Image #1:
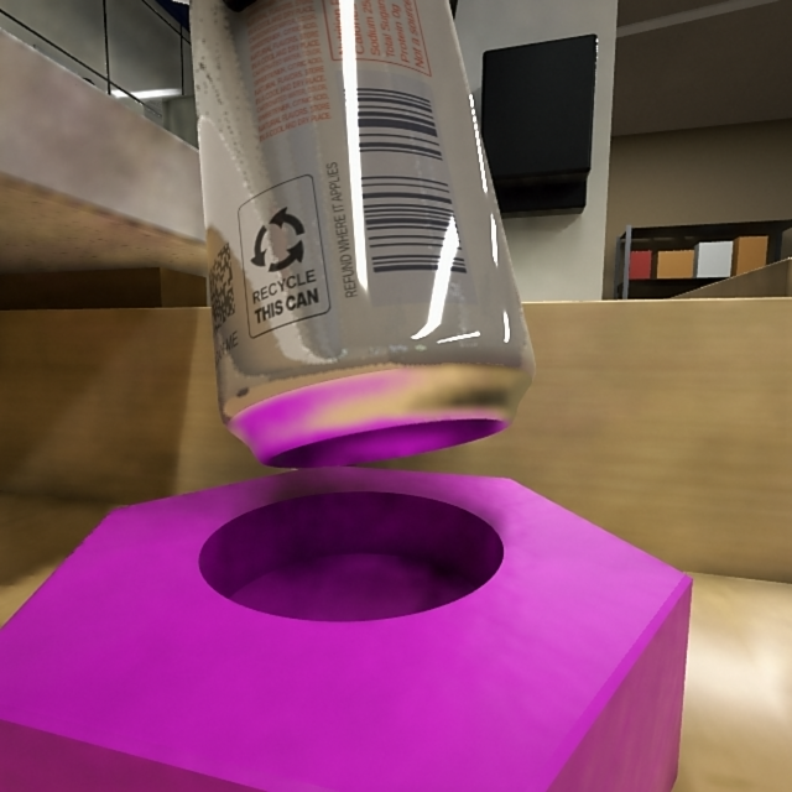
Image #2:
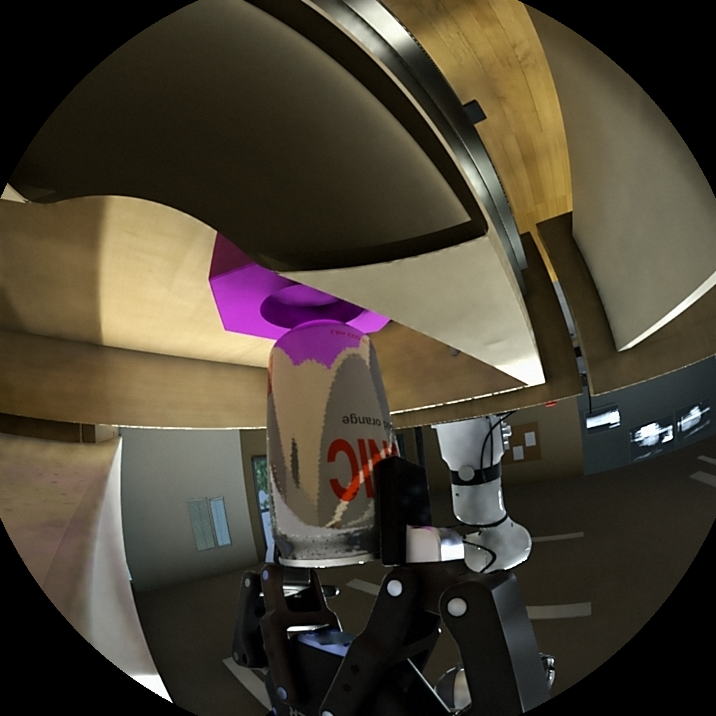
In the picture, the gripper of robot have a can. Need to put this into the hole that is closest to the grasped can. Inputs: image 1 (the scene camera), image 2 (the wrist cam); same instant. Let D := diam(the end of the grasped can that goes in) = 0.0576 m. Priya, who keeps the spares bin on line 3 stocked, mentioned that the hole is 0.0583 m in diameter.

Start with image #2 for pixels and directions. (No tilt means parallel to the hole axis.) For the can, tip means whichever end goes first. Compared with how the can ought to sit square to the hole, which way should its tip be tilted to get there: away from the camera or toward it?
Toward it
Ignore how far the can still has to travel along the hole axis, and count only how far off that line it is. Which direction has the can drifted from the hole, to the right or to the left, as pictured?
It has drifted to the right.
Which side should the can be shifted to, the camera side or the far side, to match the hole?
The camera side, 8.2 mm.
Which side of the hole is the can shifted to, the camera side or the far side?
The far side, 8.2 mm.
